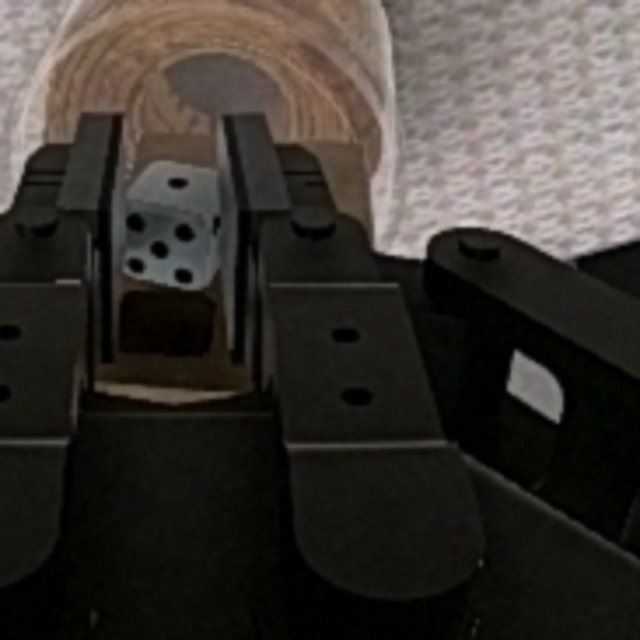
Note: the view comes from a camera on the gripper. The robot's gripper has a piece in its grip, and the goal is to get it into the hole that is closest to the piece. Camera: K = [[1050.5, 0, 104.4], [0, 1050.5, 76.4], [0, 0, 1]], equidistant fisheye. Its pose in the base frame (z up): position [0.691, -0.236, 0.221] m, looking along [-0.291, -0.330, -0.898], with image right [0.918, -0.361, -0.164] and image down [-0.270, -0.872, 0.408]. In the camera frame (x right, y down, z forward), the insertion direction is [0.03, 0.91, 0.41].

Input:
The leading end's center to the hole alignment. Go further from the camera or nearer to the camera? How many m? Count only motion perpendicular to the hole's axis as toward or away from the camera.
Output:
nearer, 0.0096 m
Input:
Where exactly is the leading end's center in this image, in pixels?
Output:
(176, 264)
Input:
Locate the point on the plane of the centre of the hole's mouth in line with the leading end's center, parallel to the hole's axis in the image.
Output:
(176, 286)
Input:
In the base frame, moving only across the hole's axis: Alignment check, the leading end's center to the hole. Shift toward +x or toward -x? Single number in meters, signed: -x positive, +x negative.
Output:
0.0010
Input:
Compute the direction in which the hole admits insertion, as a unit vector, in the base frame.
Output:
[-0.34, -0.94, 0.00]
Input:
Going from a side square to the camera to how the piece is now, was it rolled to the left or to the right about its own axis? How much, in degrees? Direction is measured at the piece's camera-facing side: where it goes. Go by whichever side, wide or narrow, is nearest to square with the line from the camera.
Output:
left, 20°
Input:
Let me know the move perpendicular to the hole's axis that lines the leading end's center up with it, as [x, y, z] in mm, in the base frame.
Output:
[-1.0, 0.4, 9.7]
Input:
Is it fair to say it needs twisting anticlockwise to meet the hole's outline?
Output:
Yes
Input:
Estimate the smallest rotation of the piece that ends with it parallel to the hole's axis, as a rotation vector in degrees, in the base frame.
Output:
[0, 0, 0]
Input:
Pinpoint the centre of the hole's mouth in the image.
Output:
(162, 322)
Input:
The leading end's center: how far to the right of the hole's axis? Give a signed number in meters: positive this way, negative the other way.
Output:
0.0021
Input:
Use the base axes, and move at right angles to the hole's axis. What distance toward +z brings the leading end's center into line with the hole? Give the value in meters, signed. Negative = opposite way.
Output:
0.0097
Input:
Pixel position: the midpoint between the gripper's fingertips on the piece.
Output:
(172, 190)
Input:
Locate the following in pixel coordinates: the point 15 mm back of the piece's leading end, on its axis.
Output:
(177, 184)
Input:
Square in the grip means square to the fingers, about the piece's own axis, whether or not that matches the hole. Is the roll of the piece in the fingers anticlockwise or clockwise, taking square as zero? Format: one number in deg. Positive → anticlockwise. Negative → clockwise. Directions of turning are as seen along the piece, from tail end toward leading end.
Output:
-21
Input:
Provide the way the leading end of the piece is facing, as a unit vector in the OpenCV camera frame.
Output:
[0.02, 0.91, 0.42]
